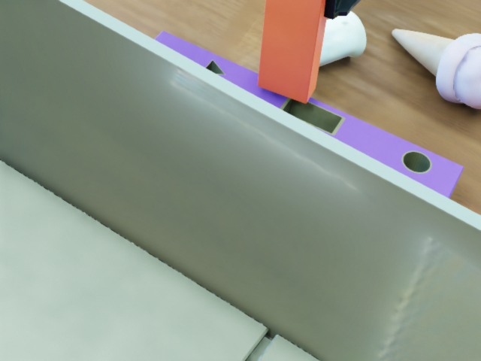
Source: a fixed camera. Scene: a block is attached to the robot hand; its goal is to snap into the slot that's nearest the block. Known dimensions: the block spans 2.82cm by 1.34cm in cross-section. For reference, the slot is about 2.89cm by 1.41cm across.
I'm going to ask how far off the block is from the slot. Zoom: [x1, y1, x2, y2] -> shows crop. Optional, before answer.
[180, 0, 390, 210]
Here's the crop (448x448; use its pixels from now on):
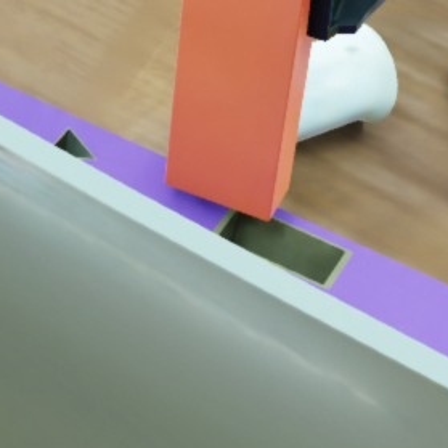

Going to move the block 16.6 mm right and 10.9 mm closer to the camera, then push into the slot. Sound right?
Not yet. Swing the block's top 4° right and 3° farther from the camera, pivoting on its bottom. Roll it 3° clockwise, as seen from its top. Then make that move, and slide it straight in.
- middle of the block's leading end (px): [226, 186]
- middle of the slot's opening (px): [281, 244]
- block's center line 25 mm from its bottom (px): [236, 111]
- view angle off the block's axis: 46°
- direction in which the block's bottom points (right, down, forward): [-0.05, 0.64, 0.77]
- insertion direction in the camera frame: [-0.14, 0.66, 0.74]
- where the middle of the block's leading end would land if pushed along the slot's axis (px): [223, 198]
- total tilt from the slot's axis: 5°
